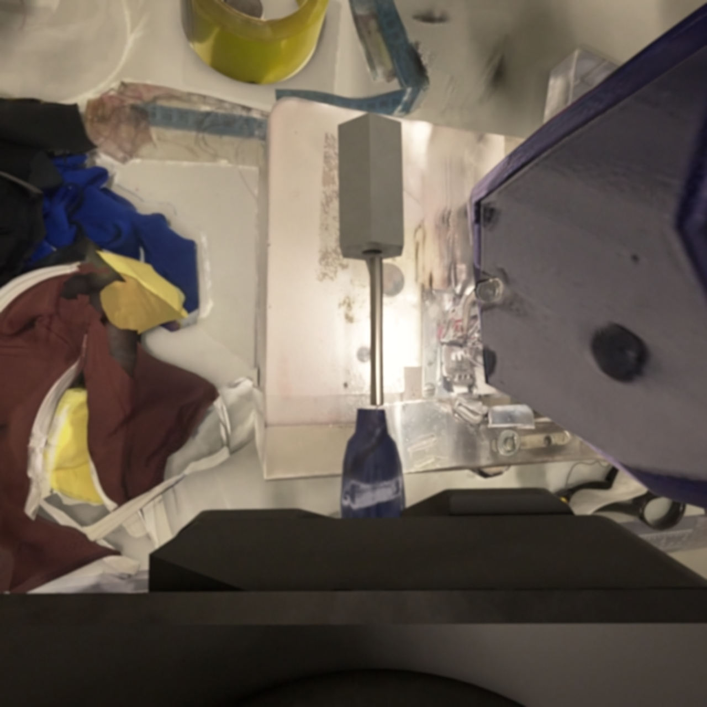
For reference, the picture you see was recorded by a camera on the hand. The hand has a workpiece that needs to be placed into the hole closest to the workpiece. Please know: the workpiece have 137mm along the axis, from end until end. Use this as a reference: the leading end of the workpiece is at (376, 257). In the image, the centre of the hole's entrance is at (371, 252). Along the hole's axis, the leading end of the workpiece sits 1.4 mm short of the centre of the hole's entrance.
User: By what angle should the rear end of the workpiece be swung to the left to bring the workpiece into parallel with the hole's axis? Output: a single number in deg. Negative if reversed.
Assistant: -0.1
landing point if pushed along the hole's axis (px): (376, 253)
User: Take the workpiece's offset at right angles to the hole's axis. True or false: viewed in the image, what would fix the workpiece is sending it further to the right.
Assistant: False
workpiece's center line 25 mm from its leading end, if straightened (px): (377, 327)
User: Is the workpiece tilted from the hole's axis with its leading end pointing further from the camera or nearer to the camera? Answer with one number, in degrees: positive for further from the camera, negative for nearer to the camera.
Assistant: 2.9
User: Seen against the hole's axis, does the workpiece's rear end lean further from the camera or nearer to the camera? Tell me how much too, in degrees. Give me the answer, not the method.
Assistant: nearer, 2.9 deg
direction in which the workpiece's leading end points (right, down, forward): [-0.01, -0.99, 0.10]
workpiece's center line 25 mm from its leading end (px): (377, 327)
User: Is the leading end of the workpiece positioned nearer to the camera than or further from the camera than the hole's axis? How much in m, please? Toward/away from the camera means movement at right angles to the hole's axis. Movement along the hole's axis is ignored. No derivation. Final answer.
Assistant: further, 0.0019 m
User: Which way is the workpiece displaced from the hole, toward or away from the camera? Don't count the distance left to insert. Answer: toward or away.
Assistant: away
